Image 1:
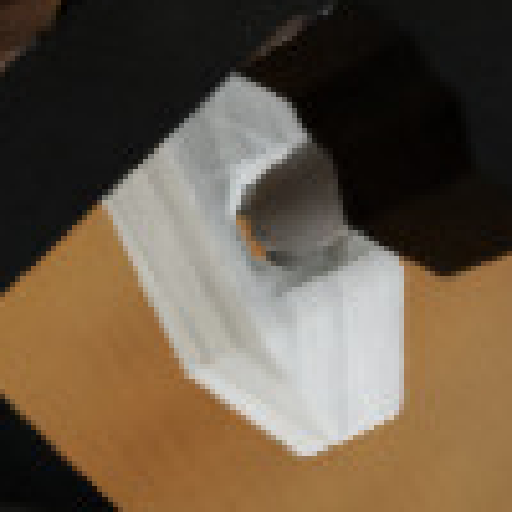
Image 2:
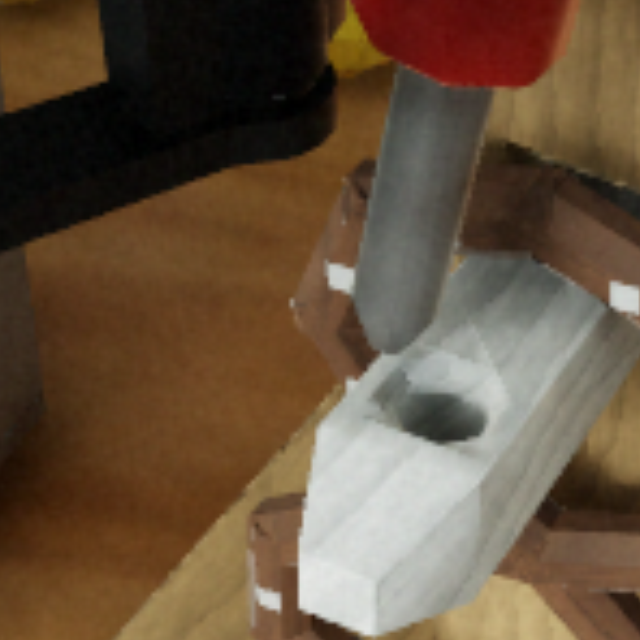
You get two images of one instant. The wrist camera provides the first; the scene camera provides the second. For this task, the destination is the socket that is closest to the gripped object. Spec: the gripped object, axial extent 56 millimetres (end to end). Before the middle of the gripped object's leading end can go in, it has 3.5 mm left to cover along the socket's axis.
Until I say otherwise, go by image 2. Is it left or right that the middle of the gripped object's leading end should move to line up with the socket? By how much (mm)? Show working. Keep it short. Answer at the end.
Leading end at [386, 345], socket at [444, 398]
Gap along the axis ≈ 3.5 mm
Pushed straight in, it lands at [385, 381]
Its miss has a component of 60.0 px left
Scale that way ≈ 13.69 px/mm
Offset = 60.0 / 13.69 = 4.4 mm
Final answer: 4.4 mm right

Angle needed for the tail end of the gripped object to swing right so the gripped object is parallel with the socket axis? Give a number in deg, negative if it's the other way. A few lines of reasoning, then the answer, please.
Leading end at [386, 345]
20 mm back along its center line: [436, 122]
If it were straight, that would be at [393, 116]
The difference has a component of 43.5 px right
At about 15.44 px/mm, that's 43.5 / 15.44 = 2.8 mm
Its tail end leans asin(2.8 / 20) = 8° that way, so its leading end points left
Final answer: -8

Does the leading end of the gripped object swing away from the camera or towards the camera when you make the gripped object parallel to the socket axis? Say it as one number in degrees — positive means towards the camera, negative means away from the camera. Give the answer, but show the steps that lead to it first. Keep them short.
If it were straight, the gripped object would be seen about 50° from end-on
It's seen about 50° from end-on
Its tail end leans 50 - 50 = 0°
Final answer: 0

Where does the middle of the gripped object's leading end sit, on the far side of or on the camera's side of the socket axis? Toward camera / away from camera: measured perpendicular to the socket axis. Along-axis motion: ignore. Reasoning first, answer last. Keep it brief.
Image 2: leading end at [386, 345], socket at [444, 398]
Image 1: leading end at [262, 231], socket at [290, 215]
Let g be the gap along the axis, d the offset away from image 2's camera, and s the offset to the right in image 2
s ≈ -4.4 mm
In image 2 it looks 3.6 mm out along the axis: 0.74 g + 0.67 d + 0.01 s = 3.6
In image 1 it looks 0.0 mm across the axis (down is positive): -0.94 d - 0.34 s = 0.0
Solving: g = 3.5 mm, d = 1.6 mm
Final answer: far side

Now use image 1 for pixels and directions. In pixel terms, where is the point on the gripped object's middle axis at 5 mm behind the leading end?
[300, 204]

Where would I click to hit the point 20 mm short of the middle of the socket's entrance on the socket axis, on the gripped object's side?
[432, 130]

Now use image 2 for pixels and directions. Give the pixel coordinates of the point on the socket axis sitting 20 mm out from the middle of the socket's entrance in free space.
[457, 179]

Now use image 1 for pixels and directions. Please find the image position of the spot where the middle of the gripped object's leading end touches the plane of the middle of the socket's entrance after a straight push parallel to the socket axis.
[240, 244]

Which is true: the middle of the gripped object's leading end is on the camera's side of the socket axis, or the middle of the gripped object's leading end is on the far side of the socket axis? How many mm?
4.7 mm to the camera's side

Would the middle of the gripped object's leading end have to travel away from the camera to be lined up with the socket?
yes

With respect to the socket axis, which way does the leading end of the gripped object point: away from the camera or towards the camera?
towards
